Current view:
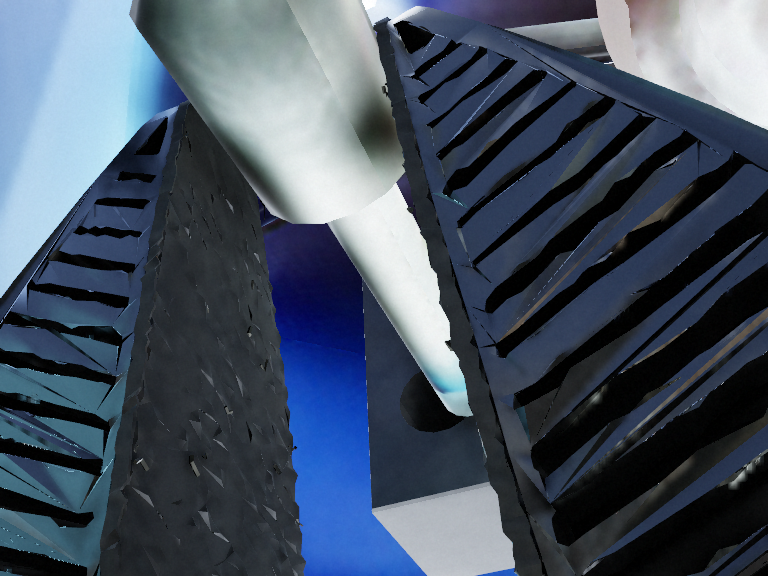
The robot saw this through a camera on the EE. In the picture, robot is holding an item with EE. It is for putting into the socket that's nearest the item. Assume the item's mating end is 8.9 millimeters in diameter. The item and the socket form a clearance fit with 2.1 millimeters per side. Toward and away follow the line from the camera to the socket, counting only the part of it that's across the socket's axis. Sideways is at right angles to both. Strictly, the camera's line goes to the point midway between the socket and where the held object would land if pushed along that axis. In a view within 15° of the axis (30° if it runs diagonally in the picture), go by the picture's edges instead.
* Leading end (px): (468, 390)
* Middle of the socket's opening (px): (437, 396)
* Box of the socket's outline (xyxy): [399, 363, 476, 432]
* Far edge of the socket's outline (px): (422, 368)
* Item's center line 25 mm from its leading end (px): (418, 303)
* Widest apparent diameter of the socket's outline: 80 px
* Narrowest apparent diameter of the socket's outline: 64 px
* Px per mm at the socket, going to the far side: 4.9
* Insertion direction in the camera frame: [0.36, 0.63, 0.69]
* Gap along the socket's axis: 2.7 mm
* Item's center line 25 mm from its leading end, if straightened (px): (416, 291)
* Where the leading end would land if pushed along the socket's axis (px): (473, 399)
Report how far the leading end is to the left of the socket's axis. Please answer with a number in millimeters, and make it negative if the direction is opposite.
-4.8
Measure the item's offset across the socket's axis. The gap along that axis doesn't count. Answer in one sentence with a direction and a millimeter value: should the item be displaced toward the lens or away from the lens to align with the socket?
It should be displaced 3.9 mm away from the lens.
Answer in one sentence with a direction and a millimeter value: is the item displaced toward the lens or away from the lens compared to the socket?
It is displaced 3.9 mm toward the lens.
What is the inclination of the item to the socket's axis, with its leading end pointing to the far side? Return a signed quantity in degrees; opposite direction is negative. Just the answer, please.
+5
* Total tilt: 5°
